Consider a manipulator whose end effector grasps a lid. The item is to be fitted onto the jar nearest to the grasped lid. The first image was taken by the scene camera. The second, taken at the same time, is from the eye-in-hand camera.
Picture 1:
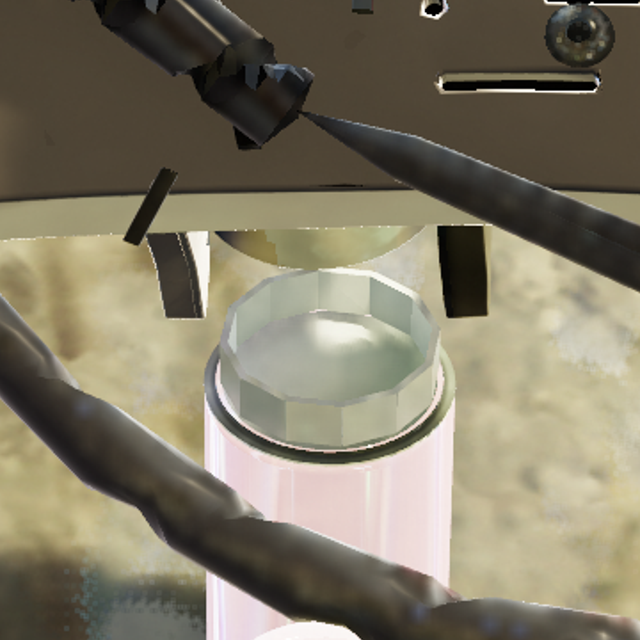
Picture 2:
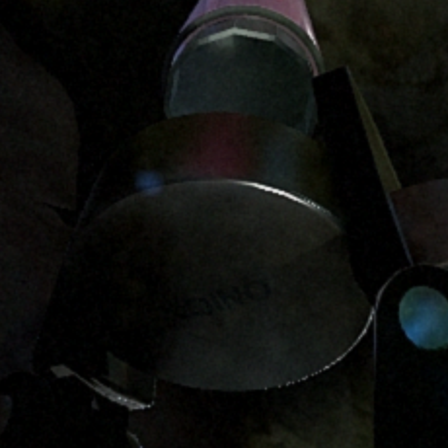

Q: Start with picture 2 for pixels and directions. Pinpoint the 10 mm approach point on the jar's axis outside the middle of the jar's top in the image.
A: (238, 124)

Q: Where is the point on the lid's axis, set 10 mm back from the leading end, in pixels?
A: (219, 280)

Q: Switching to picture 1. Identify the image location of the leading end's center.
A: (322, 171)

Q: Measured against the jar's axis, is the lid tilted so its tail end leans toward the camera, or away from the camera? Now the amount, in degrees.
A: 10.2 degrees toward

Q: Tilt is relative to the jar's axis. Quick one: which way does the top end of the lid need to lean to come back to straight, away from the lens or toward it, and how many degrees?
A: Away from the lens, 10.2°

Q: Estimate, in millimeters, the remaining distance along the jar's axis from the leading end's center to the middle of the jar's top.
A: 36.6 mm

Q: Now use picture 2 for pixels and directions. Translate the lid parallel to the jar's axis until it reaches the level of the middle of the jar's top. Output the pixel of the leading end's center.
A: (239, 113)

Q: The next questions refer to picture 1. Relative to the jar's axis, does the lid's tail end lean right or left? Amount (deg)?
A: 4.9 degrees left

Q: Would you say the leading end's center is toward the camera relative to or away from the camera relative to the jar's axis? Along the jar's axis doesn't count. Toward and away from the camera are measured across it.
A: Toward

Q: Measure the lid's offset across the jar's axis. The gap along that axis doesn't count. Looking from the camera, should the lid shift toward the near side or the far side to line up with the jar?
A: Far side

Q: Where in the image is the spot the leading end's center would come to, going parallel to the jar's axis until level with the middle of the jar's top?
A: (321, 342)

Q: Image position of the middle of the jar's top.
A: (329, 335)

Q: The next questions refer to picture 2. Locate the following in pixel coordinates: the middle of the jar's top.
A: (240, 104)

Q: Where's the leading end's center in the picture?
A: (225, 220)

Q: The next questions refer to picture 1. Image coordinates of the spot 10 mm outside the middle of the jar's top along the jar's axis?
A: (330, 289)

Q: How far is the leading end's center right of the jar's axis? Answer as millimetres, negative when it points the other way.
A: -1.4

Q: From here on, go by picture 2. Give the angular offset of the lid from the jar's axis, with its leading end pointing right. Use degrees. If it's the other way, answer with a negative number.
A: -1.8

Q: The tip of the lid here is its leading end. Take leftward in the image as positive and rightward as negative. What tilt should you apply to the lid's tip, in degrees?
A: -1.8°

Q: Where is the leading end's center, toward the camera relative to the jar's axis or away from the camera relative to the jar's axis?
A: Away
